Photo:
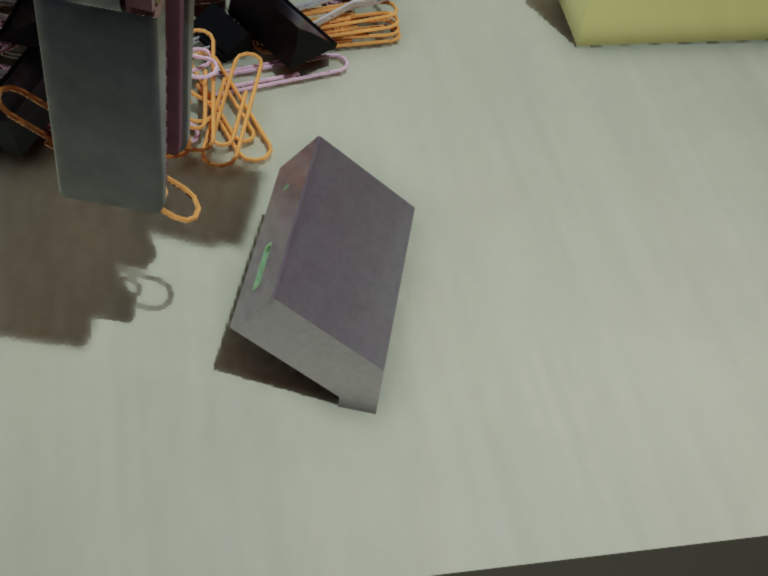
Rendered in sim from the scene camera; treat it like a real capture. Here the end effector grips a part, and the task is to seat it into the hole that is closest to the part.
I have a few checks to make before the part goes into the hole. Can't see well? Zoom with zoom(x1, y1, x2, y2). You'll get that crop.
zoom(140, 170, 300, 330)
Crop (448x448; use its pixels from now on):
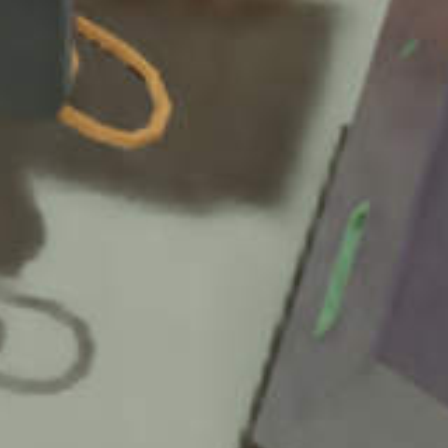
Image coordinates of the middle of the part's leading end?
(166, 124)
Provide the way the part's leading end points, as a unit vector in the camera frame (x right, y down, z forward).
[0.79, 0.48, 0.37]
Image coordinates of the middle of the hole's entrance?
(342, 267)
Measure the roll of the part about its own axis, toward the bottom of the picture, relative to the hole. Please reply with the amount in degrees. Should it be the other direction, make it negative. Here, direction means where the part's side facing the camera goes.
-4
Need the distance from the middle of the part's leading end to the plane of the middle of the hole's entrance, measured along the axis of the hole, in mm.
18.3 mm
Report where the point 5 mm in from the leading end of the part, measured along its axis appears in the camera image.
(109, 90)
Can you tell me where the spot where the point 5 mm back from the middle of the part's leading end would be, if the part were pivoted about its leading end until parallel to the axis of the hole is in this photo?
(112, 87)
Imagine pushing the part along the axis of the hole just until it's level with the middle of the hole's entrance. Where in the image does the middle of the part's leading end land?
(355, 252)
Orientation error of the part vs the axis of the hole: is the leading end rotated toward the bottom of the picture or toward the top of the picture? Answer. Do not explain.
up
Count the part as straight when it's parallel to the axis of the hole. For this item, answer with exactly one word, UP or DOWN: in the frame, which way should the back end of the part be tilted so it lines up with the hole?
UP
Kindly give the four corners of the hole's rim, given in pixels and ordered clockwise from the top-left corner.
(350, 220), (367, 207), (334, 315), (317, 328)
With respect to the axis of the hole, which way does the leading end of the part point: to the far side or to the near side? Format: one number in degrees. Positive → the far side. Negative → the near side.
-3
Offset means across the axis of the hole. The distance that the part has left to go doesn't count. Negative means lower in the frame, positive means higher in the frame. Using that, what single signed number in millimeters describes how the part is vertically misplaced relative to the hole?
+1.5 mm
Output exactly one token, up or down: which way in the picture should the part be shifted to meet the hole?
down
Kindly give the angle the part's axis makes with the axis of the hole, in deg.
5 deg
